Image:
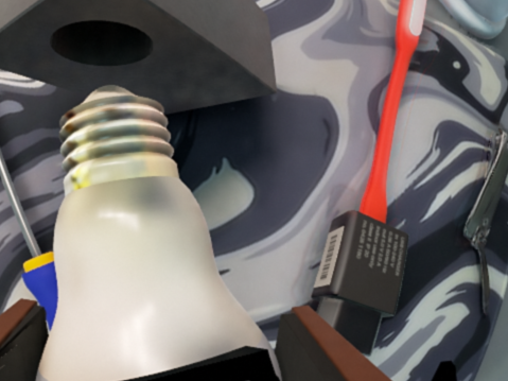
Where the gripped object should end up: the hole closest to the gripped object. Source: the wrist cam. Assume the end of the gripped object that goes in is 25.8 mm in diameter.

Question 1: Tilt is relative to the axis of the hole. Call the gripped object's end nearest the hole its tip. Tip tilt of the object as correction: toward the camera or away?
As correction, the tip should be tilted 9.5° toward the camera.
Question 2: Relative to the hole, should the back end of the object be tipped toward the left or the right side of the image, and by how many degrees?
Toward the left side, 9.6 degrees
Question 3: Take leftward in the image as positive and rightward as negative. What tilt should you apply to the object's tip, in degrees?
-9.6°
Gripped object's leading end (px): (108, 92)
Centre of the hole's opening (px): (101, 46)
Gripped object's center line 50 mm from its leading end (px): (141, 302)
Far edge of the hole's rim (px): (100, 65)
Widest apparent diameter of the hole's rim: 104 px
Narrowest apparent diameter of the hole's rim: 45 px
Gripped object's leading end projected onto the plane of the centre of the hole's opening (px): (110, 46)
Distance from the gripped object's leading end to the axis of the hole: 2.3 mm
